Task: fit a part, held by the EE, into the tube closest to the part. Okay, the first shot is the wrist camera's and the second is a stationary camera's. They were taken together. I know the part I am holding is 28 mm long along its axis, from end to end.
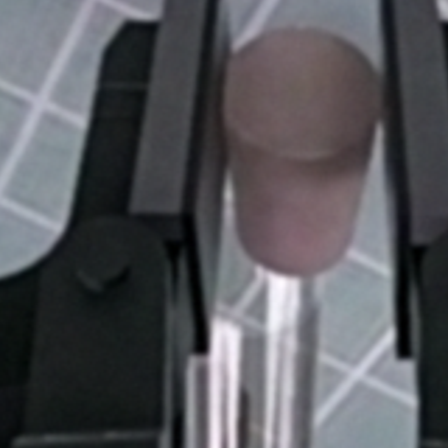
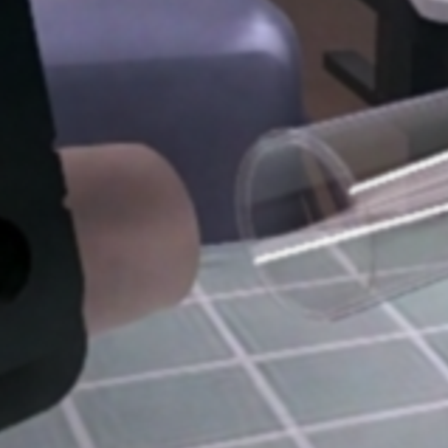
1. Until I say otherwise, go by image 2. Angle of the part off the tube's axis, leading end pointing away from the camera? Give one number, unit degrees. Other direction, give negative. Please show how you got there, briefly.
Leading end at (151, 226)
10 mm back along its center line: (55, 248)
If it were straight, that would be at (55, 253)
The difference has a component of 1.0 px closer to the camera
At about 5.68 px/mm, that's 1.0 / 5.68 = 0.2 mm
Its back end leans asin(0.2 / 10) = 1° that way, so its leading end points farther from the camera
=> 1

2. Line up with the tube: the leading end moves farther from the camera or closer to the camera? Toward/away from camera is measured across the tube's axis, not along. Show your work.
Image 2: leading end at (151, 226), tube at (298, 230)
Image 1: leading end at (294, 226), tube at (256, 266)
Let g be the gap along the axis, d the offset away from image 2's camera, and s the offset downward in image 2
s ≈ -4.4 mm
In image 2 it looks 12.5 mm out along the axis: 0.8 g + 0.61 d + 0.01 s = 12.5
In image 1 it looks 4.8 mm across the axis (right is positive): 0.95 d - 0.3 s = 4.8
Solving: g = 12.9 mm, d = 3.7 mm
=> Closer

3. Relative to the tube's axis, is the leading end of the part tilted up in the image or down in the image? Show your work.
Leading end at (151, 226)
10 mm back along its center line: (55, 248)
If it were straight, that would be at (55, 253)
The difference has a component of 5.8 px up in the image
At about 11.65 px/mm, that's 5.8 / 11.65 = 0.5 mm
Its back end leans asin(0.5 / 10) = 3° that way, so its leading end points down in the image
=> Down

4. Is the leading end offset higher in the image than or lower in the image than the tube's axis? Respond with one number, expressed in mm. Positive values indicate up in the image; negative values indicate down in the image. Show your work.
Leading end at (151, 226), tube at (298, 230)
Gap along the axis ≈ 13.0 mm
Pushed straight in, it lands at (262, 193)
Its miss has a component of 45.3 px up in the image
Scale that way ≈ 10.35 px/mm
Offset = 45.3 / 10.35 = 4.4 mm
=> 4.4
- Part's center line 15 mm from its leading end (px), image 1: (297, 153)
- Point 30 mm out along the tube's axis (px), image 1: (260, 116)
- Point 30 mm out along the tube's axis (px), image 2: (20, 319)
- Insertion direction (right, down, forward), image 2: [0.65, -0.30, 0.69]
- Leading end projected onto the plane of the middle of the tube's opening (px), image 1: (291, 289)
